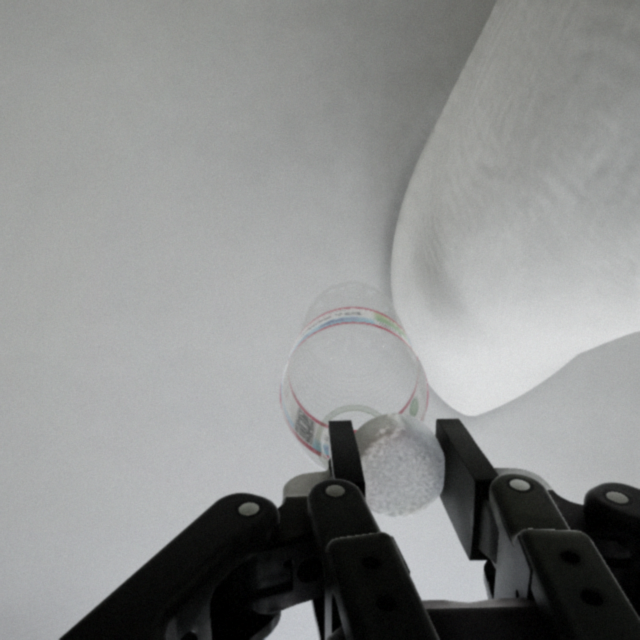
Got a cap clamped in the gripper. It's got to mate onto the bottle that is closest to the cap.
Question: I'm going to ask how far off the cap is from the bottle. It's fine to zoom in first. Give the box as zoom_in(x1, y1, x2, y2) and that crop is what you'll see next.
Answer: zoom_in(250, 350, 490, 590)
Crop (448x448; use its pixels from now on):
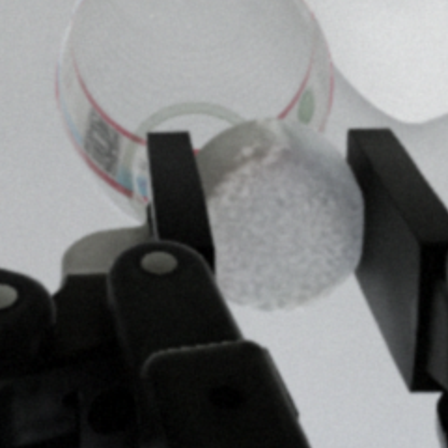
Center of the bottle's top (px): (196, 198)
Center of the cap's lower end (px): (266, 199)
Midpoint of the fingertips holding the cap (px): (265, 185)
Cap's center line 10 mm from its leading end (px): (277, 229)
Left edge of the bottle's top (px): (133, 203)
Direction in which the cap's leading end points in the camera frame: [-0.04, -0.21, 0.98]
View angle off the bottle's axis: 26.5°
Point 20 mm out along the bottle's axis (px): (197, 257)
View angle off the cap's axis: 28.1°
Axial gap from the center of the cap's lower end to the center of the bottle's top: 14.6 mm
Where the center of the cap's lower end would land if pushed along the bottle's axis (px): (259, 161)
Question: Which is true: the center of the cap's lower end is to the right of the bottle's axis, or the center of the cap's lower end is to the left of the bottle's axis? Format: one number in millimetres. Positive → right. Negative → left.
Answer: 11.7
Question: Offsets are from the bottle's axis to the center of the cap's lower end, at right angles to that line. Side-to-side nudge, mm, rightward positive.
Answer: -11.7 mm
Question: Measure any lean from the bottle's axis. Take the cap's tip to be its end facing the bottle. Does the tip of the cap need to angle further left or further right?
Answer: Further right
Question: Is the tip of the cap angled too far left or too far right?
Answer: Too far left
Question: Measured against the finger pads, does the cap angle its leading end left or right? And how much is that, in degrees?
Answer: 0.1° left
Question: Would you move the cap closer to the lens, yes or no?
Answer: No
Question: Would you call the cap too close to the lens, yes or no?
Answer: Yes
